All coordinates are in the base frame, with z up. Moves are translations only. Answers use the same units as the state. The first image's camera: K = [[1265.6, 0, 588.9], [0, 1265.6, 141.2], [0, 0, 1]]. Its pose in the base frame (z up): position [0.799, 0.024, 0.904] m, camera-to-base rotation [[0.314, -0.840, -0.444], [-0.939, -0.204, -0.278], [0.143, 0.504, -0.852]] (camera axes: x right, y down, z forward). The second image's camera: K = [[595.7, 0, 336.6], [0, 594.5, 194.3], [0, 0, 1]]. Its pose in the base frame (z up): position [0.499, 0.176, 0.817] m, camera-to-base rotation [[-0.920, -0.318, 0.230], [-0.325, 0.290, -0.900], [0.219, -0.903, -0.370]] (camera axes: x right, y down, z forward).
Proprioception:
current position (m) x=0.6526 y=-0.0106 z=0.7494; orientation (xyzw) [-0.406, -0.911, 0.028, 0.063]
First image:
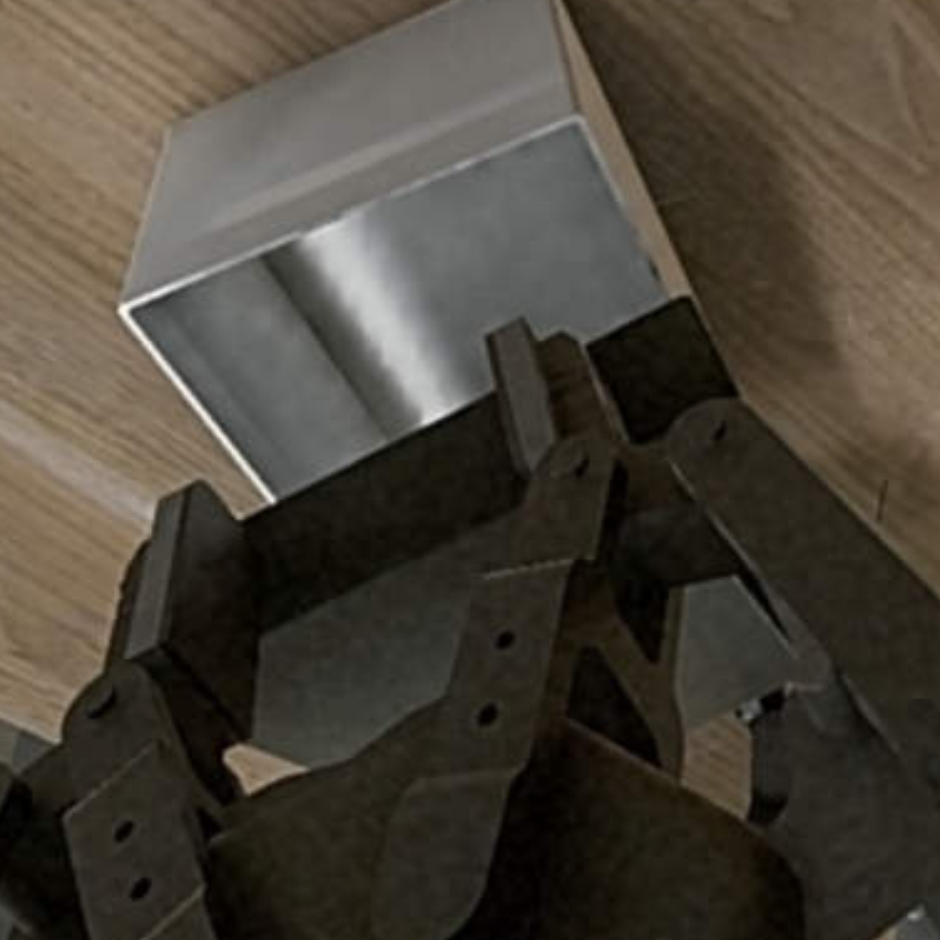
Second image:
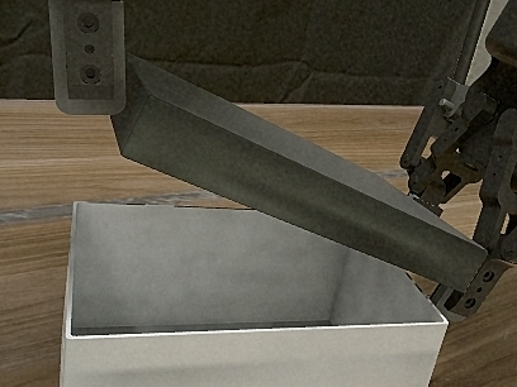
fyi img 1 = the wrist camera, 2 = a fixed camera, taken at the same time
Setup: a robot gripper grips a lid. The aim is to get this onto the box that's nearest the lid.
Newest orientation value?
[-0.406, -0.911, 0.028, 0.063]

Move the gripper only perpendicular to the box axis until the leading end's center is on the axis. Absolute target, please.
x=0.6547 y=-0.0009 z=0.7494
